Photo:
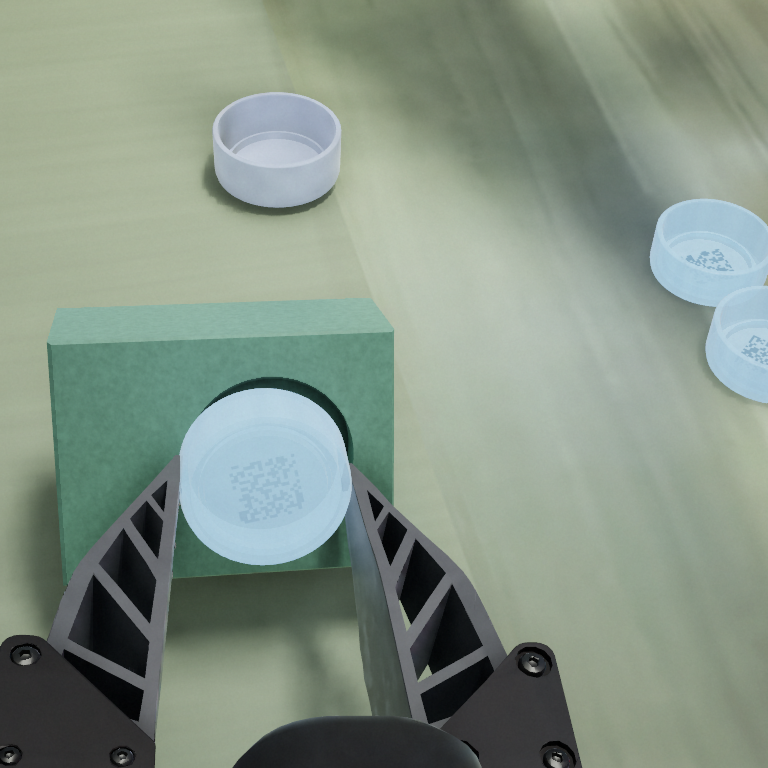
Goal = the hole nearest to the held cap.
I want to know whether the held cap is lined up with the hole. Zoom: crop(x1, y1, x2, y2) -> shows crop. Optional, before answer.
crop(90, 350, 410, 670)
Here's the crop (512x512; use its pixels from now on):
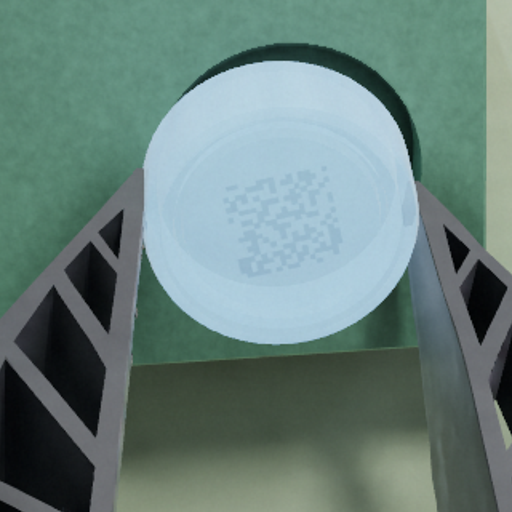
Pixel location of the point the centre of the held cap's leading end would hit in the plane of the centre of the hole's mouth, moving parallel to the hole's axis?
[274, 171]
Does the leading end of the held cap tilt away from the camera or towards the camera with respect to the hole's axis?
towards
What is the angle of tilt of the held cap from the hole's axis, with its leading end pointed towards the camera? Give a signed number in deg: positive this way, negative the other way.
8
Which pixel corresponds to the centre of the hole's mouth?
[288, 172]
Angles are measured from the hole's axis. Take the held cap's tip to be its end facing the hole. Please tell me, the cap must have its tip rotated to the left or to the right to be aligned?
To the left.
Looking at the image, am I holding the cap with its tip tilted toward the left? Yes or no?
No
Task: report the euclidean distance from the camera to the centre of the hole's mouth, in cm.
27.1 cm
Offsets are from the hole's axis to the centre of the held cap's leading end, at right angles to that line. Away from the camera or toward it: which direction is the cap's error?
Toward the camera.
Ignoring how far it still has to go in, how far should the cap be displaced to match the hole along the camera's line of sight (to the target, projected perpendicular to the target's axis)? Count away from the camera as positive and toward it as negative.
+0.6 mm
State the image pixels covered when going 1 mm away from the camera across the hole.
7.6
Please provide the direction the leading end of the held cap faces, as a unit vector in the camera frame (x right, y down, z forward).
[-0.14, -0.41, 0.90]
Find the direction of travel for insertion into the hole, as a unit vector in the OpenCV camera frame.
[-0.16, -0.26, 0.95]
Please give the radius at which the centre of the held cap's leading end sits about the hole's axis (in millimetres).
1.8 mm
